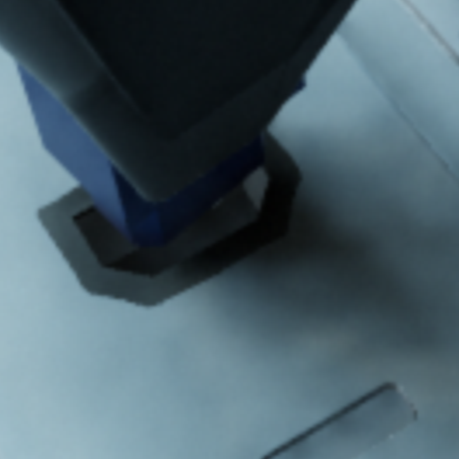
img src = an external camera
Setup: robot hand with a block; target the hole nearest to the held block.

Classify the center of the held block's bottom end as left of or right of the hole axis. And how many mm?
Right, 1.3 mm

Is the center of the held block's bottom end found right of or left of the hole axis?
Right

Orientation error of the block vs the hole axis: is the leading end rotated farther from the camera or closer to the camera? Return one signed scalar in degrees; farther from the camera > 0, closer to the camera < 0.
0

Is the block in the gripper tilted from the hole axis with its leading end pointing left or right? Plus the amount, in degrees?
Right, 1°

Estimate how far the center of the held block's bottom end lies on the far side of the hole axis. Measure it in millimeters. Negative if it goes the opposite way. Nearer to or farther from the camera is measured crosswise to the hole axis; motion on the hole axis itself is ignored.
1.4

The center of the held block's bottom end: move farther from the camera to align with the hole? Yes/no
No
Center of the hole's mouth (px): (179, 209)
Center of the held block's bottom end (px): (187, 177)
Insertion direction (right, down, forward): [0.10, 0.63, 0.77]
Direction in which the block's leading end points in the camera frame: [0.11, 0.62, 0.78]
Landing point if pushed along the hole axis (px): (190, 194)
